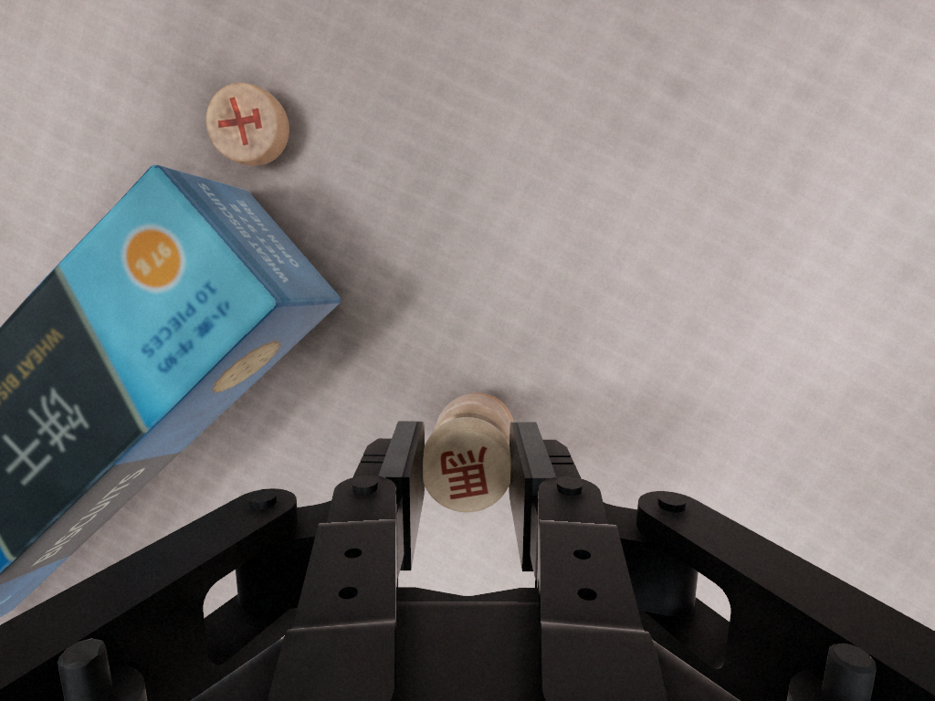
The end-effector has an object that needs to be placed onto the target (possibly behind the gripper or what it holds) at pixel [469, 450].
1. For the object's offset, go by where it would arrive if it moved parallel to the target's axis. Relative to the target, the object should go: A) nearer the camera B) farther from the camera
B

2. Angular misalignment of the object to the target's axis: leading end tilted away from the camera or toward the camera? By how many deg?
2° toward

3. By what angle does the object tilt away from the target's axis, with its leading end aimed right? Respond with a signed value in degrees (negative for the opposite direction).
-7

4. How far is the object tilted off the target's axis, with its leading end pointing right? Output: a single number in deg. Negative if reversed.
-7
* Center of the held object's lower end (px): (466, 456)
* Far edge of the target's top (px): (459, 486)
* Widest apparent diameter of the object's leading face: 86 px
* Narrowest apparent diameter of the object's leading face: 80 px
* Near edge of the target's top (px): (480, 413)
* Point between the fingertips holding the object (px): (467, 465)
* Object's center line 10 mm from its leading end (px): (466, 471)
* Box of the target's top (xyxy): [430, 412, 509, 488]
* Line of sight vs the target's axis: 21°
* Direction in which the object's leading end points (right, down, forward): [0.00, -0.24, 0.97]
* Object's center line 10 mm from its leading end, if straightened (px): (462, 469)
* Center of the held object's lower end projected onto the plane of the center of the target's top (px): (470, 443)
